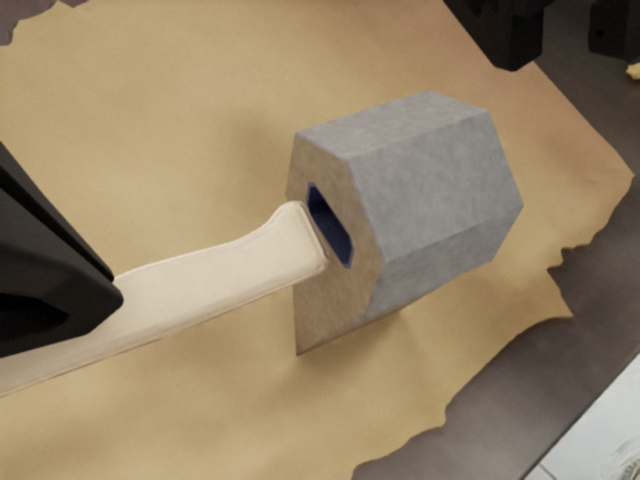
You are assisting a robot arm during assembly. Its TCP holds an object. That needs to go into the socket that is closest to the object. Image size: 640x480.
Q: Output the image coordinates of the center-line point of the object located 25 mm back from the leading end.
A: [233, 265]
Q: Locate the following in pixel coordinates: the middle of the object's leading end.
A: [316, 234]
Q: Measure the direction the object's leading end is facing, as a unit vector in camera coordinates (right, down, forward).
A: [0.89, -0.34, 0.31]
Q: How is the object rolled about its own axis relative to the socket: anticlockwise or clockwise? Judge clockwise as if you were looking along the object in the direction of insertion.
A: Clockwise
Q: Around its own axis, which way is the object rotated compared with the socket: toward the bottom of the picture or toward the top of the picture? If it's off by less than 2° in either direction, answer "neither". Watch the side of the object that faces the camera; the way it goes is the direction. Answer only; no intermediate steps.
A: Down
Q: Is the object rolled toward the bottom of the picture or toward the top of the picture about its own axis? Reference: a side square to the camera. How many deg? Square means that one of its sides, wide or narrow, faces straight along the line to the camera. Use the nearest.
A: Up, 13°
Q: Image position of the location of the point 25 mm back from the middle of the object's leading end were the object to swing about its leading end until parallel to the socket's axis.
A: [235, 265]
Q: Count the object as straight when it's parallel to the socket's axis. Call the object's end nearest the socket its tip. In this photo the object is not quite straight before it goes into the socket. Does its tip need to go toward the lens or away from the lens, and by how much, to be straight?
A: Away from the lens, 4°
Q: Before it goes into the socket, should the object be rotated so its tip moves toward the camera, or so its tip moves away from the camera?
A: It should be rotated so its tip moves away from the camera.
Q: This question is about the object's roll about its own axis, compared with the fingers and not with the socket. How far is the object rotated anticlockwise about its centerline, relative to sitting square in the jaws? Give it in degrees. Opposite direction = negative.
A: -15
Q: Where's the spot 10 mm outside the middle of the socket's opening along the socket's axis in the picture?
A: [298, 236]
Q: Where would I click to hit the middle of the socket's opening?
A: [329, 225]
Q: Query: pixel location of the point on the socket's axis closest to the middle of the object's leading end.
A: [312, 231]
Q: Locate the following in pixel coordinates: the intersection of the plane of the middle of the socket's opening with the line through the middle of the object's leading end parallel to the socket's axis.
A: [332, 227]
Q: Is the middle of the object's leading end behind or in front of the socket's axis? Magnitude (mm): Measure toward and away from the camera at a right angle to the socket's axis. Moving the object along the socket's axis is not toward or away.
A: In front, 1.7 mm
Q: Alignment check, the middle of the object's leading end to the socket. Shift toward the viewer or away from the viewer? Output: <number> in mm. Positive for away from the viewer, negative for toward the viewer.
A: 1.7
